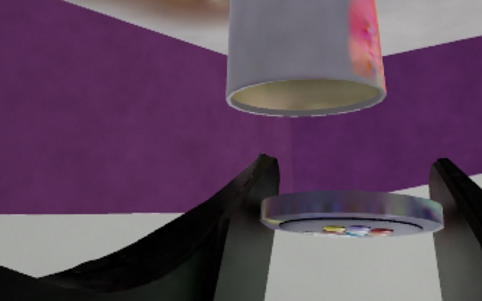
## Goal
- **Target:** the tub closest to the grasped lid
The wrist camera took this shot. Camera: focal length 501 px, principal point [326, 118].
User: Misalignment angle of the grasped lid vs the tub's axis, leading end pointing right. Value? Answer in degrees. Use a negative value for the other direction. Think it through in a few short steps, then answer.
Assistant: Leading end at [350, 207]
10 mm back along its center line: [350, 246]
If it were straight, that would be at [352, 246]
The difference has a component of 2.8 px left
At about 3.84 px/mm, that's 2.8 / 3.84 = 0.7 mm
Its tail end leans asin(0.7 / 10) = 4° that way, so its leading end points right
=> 4
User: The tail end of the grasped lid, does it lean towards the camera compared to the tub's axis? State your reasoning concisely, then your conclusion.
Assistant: If it were straight, the grasped lid would be seen about 89° from end-on
It's seen about 81° from end-on
Its tail end leans 89 - 81 = 8° towards the camera, so its leading end points away from the camera
=> Yes
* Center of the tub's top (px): [306, 100]
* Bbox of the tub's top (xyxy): [256, 87, 356, 111]
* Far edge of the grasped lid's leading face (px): [347, 220]
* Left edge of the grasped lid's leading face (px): [260, 205]
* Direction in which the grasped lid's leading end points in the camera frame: [0.03, -0.94, 0.33]
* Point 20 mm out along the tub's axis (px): [309, 172]
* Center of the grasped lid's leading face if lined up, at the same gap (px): [310, 209]
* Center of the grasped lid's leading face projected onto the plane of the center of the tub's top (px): [344, 98]
